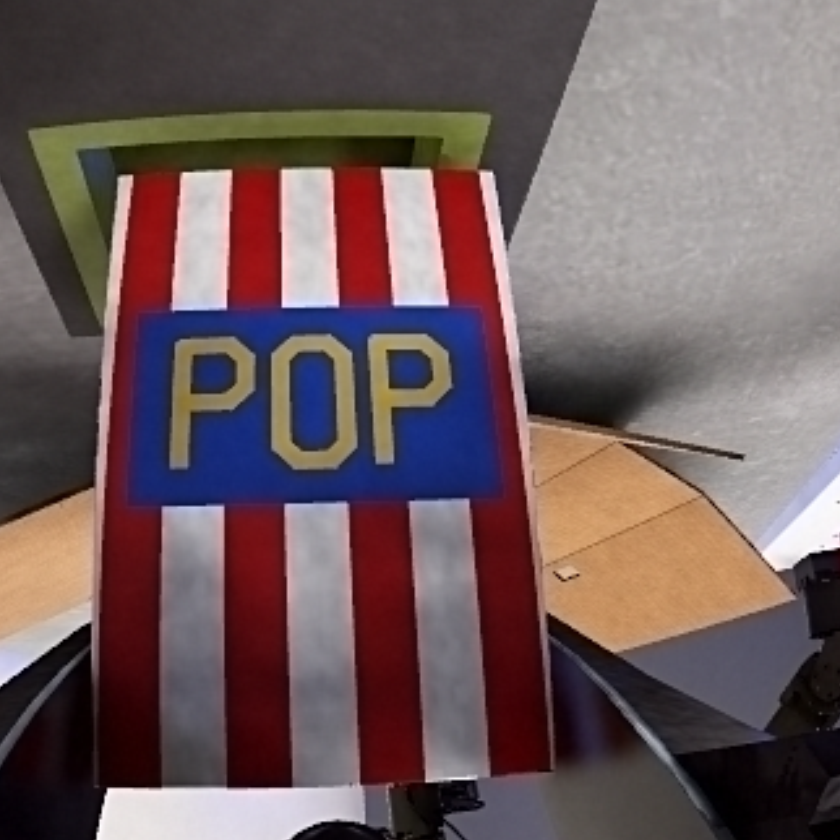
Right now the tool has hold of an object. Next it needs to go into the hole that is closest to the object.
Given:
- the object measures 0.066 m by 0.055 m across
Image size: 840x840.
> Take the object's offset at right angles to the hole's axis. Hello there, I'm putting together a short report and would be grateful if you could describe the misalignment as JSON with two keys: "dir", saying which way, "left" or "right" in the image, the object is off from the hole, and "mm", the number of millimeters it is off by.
{"dir": "right", "mm": 8.5}
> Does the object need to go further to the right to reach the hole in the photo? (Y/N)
N
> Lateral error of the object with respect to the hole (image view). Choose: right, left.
Right
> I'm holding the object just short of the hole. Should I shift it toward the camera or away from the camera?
I should shift it away from the camera.
